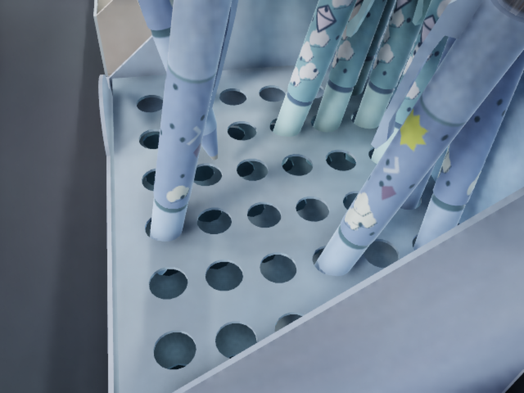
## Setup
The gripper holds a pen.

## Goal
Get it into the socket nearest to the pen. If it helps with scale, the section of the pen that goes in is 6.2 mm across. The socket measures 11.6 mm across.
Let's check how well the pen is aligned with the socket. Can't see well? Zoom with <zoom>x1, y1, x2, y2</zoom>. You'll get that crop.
<zoom>160, 110, 260, 210</zoom>
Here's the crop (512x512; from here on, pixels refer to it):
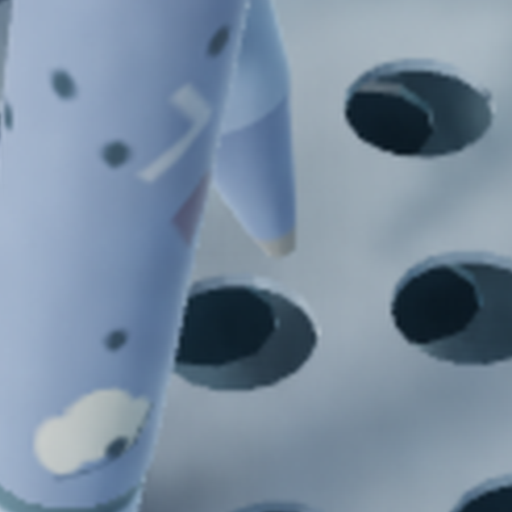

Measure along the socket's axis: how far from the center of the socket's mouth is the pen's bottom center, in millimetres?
5.8 mm

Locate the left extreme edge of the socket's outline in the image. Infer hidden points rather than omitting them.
x=152, y=335

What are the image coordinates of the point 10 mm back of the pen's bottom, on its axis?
x=240, y=135

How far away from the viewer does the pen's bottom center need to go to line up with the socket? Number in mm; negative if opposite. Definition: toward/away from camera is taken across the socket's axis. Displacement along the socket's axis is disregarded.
-2.3

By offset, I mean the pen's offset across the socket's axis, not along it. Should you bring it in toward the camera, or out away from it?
In toward the camera

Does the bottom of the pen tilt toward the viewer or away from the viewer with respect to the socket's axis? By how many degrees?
5 degrees toward

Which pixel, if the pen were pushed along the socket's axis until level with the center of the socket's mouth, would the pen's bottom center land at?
x=283, y=308

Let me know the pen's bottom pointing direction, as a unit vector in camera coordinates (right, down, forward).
[0.22, 0.72, 0.66]

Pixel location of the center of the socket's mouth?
x=235, y=332

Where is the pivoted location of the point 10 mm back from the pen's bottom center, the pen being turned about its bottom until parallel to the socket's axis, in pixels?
x=278, y=137

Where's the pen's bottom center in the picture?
x=281, y=248

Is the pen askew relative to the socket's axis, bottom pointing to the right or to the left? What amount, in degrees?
15 degrees right

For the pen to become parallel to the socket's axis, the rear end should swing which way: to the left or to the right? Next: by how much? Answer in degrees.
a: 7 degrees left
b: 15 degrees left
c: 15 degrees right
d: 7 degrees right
c
